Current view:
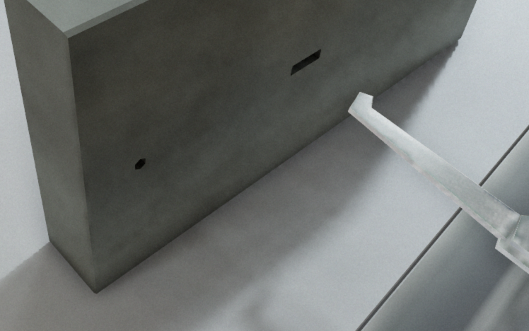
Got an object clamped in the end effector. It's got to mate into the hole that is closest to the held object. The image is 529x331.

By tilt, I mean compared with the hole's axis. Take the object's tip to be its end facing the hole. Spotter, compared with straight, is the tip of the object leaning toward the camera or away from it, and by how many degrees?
Toward the camera, 3°
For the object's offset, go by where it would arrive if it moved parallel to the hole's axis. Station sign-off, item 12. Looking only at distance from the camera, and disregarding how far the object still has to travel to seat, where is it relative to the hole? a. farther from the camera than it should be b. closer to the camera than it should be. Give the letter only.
a
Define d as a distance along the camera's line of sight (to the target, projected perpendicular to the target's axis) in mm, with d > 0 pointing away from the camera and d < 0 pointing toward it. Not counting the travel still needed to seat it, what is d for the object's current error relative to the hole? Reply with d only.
3.1
